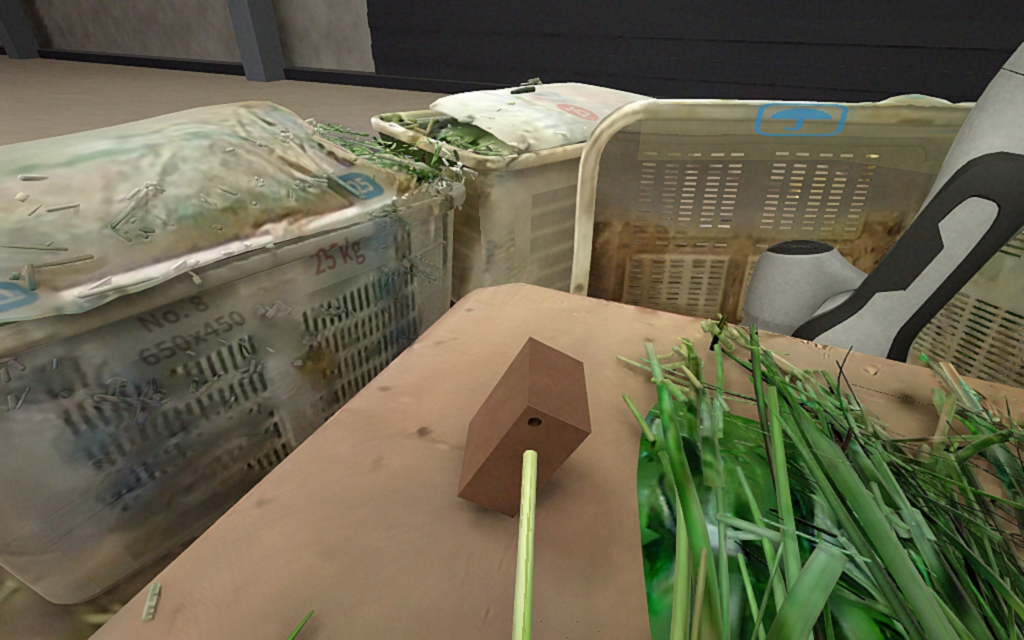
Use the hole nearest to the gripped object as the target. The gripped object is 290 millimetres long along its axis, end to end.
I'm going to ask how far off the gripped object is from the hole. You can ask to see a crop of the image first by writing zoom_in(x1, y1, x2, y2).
zoom_in(400, 350, 600, 550)
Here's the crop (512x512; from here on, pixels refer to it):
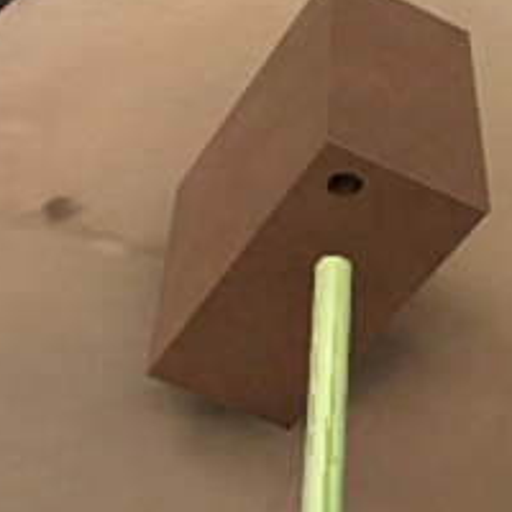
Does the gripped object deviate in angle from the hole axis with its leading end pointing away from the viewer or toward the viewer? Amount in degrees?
1° away
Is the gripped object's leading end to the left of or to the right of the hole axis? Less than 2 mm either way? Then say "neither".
neither
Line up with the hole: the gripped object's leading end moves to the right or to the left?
right
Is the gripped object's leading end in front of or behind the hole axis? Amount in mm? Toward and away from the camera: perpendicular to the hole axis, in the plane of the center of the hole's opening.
7 mm in front
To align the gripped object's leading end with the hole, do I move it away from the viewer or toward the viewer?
away
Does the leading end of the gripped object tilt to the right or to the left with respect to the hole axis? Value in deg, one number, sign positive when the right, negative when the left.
+1
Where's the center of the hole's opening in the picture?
[344, 184]
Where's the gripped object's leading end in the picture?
[333, 261]
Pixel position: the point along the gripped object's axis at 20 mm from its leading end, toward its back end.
[328, 381]
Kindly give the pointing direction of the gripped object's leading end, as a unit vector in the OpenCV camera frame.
[0.07, -0.52, 0.85]
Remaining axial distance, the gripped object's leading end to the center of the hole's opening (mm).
22 mm
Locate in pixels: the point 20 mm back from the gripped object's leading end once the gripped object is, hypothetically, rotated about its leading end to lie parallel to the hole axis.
[331, 383]
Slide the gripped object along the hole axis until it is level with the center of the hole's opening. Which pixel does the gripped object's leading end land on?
[336, 149]
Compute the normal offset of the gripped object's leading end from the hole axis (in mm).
7
